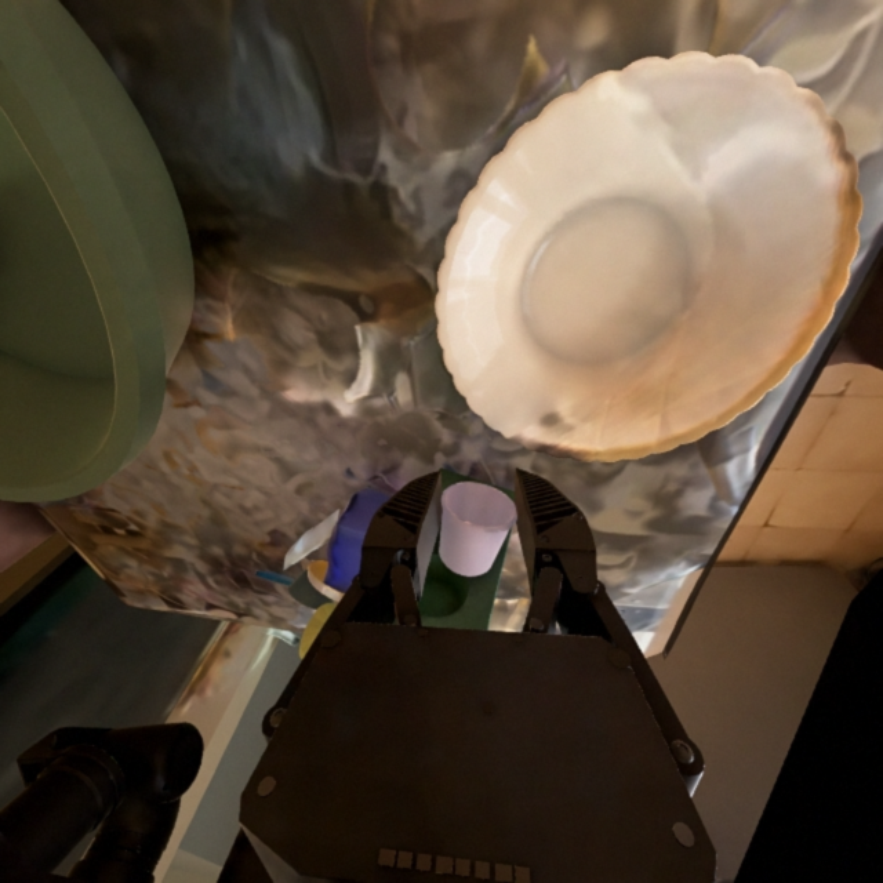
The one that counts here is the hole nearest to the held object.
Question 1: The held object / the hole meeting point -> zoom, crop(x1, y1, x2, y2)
crop(370, 440, 600, 670)
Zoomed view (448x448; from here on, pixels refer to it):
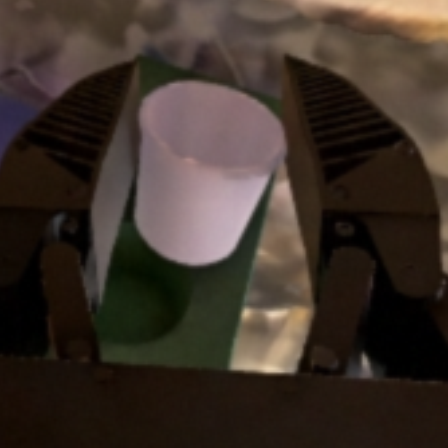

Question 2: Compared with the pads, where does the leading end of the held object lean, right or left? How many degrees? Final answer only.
Left, 14°

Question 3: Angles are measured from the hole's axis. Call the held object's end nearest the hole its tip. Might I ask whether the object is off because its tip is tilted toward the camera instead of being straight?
Yes

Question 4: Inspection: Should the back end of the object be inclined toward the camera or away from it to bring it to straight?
The back end should be inclined 10° toward the camera.

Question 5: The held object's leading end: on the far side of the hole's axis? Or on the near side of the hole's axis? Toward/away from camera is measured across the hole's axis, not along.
Far side

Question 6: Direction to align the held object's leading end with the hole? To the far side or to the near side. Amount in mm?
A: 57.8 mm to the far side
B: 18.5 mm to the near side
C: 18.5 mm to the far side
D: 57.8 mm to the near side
B

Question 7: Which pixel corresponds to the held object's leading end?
[185, 228]

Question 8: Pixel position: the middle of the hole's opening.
[124, 278]

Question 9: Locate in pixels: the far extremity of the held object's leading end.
[191, 195]

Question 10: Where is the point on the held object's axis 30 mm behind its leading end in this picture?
[208, 145]

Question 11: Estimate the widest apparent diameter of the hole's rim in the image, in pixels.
137 px

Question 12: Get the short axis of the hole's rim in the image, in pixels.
122 px

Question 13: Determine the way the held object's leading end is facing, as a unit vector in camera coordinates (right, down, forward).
[-0.18, 0.88, 0.44]

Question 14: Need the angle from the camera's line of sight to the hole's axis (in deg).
33°

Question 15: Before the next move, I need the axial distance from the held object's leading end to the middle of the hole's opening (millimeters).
4.0 mm

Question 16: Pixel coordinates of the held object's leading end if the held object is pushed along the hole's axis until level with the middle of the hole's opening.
[183, 236]

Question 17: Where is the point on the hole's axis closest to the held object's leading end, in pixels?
[126, 270]

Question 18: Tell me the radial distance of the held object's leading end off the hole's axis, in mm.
22.7 mm
